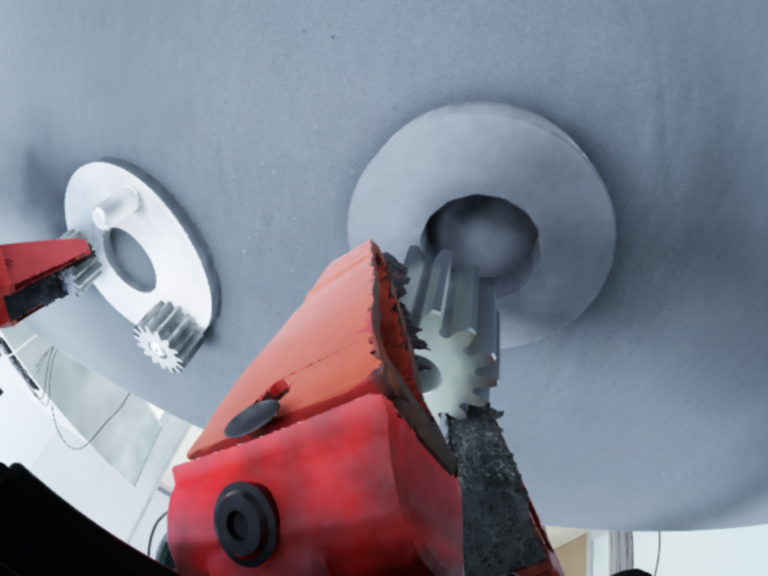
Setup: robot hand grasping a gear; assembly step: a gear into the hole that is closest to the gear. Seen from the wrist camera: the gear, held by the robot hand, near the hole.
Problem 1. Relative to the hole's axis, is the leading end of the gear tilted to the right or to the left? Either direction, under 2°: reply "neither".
neither
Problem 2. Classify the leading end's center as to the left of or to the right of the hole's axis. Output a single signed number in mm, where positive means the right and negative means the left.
-15
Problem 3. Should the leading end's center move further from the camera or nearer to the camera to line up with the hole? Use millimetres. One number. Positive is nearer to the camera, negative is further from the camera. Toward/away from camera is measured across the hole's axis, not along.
+1
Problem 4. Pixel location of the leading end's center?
(424, 309)
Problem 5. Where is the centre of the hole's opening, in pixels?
(480, 251)
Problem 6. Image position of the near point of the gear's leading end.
(431, 245)
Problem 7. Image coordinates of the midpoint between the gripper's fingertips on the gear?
(408, 343)
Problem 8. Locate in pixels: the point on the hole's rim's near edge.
(490, 195)
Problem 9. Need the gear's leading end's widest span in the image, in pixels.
146 px
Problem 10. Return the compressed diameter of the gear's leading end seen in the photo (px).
114 px
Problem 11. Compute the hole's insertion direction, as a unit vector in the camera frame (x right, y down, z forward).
[0.24, -0.60, 0.76]
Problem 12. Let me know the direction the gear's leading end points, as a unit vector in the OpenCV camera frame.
[0.23, -0.58, 0.78]
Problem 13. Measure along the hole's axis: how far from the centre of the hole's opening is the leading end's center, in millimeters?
34 mm
